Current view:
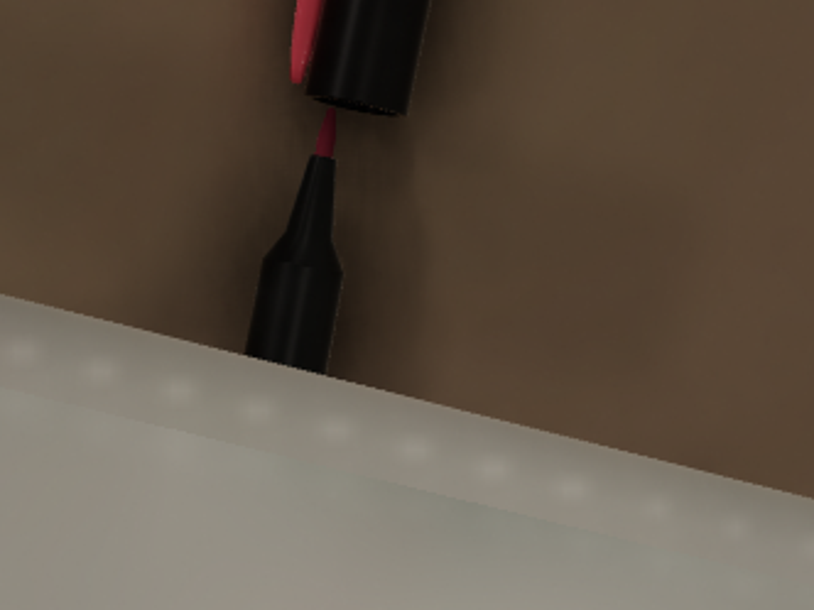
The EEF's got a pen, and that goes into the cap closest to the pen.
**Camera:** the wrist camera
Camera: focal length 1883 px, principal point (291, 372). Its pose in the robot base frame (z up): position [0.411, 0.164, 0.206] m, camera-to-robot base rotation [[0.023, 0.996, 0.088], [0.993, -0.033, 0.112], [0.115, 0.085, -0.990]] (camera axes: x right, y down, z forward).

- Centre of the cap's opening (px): (355, 107)
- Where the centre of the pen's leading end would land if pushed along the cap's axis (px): (333, 101)
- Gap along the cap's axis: 0.6 mm
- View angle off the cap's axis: 85 degrees
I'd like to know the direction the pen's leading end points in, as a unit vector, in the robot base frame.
[-0.98, 0.21, -0.01]
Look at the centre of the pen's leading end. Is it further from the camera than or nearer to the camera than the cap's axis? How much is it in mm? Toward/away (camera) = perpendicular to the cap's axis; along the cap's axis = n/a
Can't tell exactly from this view: somewhere between 6.0 mm nearer and 6.0 mm further. I'd look again from closer, or from another side.
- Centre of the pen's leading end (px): (332, 107)
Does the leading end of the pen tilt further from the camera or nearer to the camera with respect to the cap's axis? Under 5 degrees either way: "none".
none
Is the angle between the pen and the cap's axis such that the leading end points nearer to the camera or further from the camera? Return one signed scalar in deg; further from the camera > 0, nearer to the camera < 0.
0
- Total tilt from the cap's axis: 1 degree
